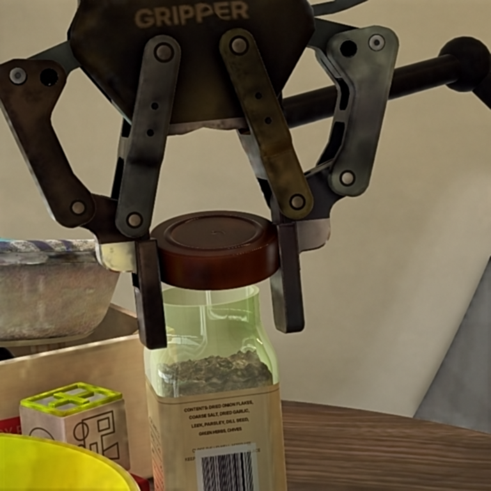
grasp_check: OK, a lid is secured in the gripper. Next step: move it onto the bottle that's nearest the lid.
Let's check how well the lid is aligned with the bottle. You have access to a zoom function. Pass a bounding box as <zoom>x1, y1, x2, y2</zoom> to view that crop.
<zoom>110, 130, 350, 370</zoom>
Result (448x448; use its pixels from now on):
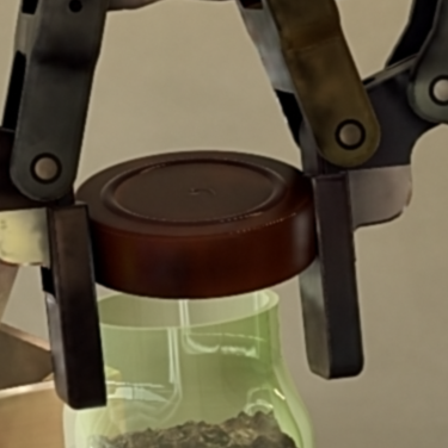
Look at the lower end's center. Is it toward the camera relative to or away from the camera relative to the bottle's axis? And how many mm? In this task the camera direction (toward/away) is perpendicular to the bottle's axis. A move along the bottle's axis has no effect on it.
7.1 mm toward
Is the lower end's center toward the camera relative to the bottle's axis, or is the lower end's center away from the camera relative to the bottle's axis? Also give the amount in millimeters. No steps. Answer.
7.1 mm toward
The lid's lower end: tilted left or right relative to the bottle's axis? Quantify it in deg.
1.0 degrees left
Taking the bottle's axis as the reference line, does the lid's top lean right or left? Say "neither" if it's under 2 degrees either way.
neither
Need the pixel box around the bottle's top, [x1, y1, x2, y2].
[75, 282, 278, 329]
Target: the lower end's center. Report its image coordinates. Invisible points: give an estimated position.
(196, 252)
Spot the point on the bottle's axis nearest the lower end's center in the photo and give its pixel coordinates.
(172, 246)
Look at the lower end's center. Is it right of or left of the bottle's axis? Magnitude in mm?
4.5 mm right
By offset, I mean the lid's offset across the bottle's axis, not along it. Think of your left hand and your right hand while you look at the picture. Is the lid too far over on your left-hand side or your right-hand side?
It's too far over on the right-hand side.
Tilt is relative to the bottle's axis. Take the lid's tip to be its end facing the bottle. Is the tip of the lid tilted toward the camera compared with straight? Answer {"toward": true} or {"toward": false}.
{"toward": false}
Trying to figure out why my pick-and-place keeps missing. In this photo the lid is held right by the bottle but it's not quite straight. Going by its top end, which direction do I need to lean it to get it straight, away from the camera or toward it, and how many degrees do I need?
Away from the camera, 10.5°
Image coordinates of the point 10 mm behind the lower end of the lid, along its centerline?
(194, 202)
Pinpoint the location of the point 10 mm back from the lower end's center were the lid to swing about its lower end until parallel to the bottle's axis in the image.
(192, 199)
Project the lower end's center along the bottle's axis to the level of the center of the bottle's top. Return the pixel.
(201, 311)
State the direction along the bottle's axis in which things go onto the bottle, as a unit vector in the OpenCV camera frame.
[0.07, 0.98, 0.20]
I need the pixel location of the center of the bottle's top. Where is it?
(176, 305)
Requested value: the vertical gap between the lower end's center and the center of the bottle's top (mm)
11.3
